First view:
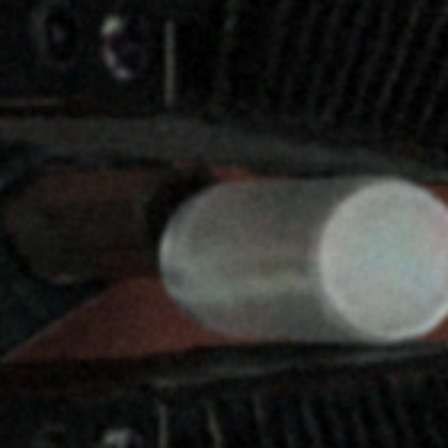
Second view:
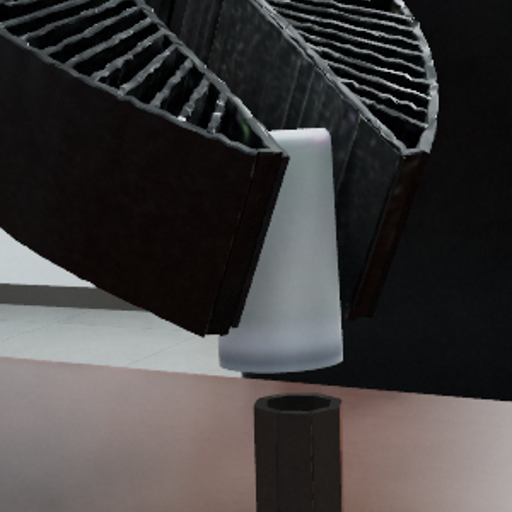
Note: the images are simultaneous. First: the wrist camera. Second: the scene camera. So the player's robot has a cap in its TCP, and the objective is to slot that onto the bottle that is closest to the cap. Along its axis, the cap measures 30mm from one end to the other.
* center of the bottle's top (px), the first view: (187, 222)
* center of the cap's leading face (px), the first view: (241, 259)
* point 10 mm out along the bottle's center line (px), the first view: (237, 221)
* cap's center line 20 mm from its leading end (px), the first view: (339, 260)
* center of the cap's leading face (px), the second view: (280, 361)
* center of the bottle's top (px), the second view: (297, 402)
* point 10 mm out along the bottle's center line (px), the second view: (295, 330)
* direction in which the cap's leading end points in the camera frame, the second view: [0.07, 0.99, 0.11]
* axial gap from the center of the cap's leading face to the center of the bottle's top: 6.6 mm
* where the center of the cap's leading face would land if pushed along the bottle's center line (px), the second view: (282, 410)
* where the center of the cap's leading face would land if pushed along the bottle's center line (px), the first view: (208, 259)
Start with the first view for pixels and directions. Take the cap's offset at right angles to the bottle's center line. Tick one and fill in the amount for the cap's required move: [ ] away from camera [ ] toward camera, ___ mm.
Toward camera, 2.0 mm
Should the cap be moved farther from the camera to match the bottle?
No
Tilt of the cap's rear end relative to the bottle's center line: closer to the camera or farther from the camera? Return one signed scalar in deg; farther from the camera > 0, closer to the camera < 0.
-3
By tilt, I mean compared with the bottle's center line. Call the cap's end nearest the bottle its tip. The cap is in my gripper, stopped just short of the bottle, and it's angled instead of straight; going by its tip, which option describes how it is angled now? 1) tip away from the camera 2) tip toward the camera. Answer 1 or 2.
1
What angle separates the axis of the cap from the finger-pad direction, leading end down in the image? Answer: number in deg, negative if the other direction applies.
0
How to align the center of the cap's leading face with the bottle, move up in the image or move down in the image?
up
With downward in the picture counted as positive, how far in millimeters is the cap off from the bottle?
+4.0 mm
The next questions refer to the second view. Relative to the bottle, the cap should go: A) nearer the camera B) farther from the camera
B
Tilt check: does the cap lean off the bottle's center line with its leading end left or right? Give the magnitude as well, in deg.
2° right
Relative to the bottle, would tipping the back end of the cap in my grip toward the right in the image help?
Yes
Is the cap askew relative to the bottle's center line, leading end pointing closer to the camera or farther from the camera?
closer
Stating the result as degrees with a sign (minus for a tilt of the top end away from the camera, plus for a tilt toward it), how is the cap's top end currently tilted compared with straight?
-2°
